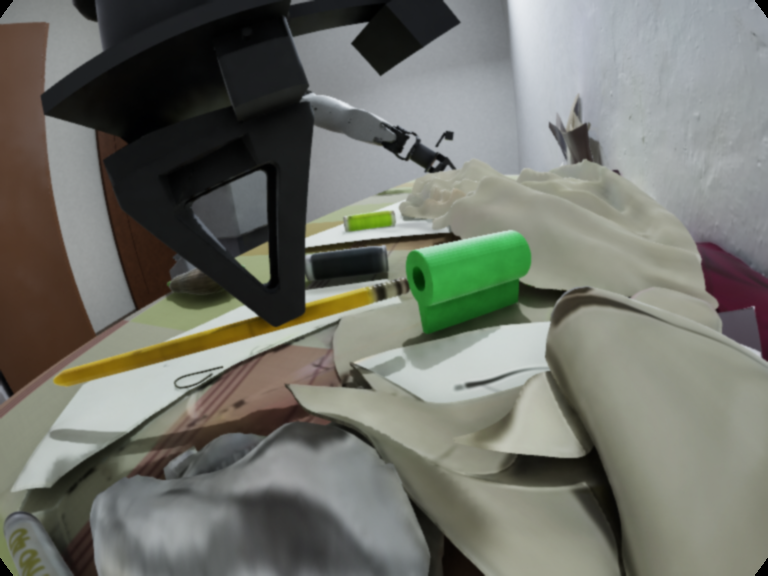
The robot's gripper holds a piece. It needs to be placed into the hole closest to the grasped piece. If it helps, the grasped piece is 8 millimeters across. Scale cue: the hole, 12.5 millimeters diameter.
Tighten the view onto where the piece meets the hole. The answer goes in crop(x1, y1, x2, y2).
crop(340, 190, 480, 330)
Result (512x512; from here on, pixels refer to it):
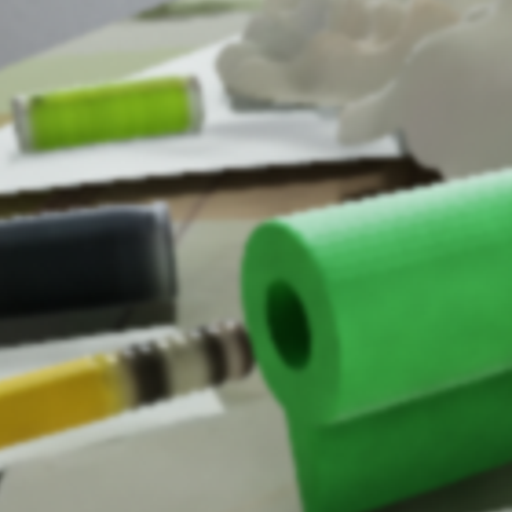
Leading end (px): [241, 347]
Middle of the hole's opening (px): [287, 325]
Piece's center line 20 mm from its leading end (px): [91, 389]
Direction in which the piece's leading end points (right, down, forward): [0.92, -0.25, 0.31]
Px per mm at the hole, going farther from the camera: 3.2
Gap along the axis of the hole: 0.0091 m
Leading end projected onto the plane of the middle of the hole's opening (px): [305, 331]
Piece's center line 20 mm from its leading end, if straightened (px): [91, 387]

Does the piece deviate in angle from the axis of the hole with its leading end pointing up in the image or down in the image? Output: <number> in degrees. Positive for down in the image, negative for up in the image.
-1

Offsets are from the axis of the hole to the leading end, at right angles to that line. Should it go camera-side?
No.

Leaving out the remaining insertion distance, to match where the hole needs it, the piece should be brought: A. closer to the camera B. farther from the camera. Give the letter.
B

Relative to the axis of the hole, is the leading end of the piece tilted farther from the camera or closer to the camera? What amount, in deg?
1° closer

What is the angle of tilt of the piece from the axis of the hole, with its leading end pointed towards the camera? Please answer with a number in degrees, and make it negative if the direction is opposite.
1
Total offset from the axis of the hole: 0.0049 m
